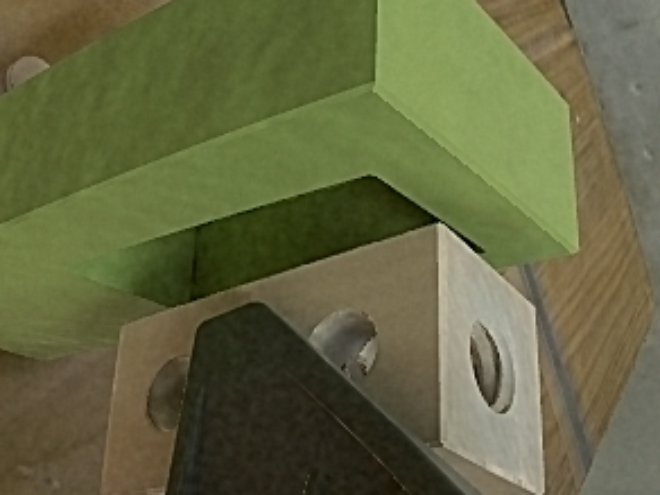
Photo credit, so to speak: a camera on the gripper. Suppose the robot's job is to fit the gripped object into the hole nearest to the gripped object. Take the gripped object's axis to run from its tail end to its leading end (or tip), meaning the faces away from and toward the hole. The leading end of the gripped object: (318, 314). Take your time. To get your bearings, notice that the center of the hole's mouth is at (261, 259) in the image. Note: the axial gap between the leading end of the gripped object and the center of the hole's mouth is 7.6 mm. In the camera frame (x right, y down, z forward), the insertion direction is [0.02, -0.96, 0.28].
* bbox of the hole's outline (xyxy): [61, 173, 487, 315]
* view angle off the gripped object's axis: 64°
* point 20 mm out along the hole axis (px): (254, 384)
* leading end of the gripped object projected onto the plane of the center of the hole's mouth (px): (320, 268)
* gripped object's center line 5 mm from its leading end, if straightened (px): (317, 345)
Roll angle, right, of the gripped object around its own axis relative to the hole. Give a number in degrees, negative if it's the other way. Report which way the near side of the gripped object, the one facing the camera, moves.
0
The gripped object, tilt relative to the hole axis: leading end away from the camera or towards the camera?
away
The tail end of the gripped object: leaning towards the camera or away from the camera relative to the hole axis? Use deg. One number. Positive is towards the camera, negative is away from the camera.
8
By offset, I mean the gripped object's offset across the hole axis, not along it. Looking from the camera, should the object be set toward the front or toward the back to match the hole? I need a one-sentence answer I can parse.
It should be set toward the front.
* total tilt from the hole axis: 8°
